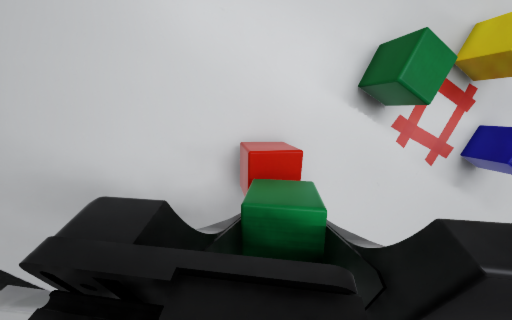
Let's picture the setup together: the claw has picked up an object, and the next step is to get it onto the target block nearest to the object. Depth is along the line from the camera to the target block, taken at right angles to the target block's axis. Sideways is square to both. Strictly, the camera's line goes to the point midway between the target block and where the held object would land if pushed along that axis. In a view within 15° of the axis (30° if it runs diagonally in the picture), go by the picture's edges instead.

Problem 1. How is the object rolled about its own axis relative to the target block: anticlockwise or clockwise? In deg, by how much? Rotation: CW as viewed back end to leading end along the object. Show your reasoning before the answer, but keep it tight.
Across its leading end, its midline runs from (253, 205) to (311, 208)
Matched to the target block, that would run from (253, 204) to (311, 209)
So it's rolled about 1° anticlockwise
Answer: 1° anticlockwise

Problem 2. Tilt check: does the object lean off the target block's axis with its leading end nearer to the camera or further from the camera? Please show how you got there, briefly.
Leading end at (281, 206)
30 mm back along its center line: (281, 226)
If it were straight, that would be at (296, 227)
The difference has a component of 8.6 px nearer to the camera
At about 1.16 px/mm, that's 8.6 / 1.16 = 7.4 mm
Its back end leans asin(7.4 / 30) = 14° that way, so its leading end points further from the camera
Answer: Further

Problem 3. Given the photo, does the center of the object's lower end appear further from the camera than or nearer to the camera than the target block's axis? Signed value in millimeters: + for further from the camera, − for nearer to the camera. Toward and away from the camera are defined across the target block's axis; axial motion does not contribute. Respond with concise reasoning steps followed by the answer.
Leading end at (281, 206), target block at (275, 178)
Gap along the axis ≈ 11.5 mm
Pushed straight on, it lands at (277, 200)
Its miss has a component of 18.0 px further from the camera
Scale that way ≈ 0.98 px/mm
Offset = 18.0 / 0.98 = 18.4 mm
Answer: +18.4

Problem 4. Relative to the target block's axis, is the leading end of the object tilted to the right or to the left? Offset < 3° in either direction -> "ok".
Right

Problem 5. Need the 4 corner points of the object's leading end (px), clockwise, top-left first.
(253, 177), (313, 180), (309, 235), (252, 230)

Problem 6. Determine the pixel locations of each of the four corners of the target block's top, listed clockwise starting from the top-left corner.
(248, 152), (304, 150), (299, 202), (248, 206)

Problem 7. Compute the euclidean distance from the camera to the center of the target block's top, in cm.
16.7 cm

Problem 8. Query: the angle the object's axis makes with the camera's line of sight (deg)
26

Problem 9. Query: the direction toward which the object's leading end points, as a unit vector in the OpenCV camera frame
[0.13, -0.21, 0.97]
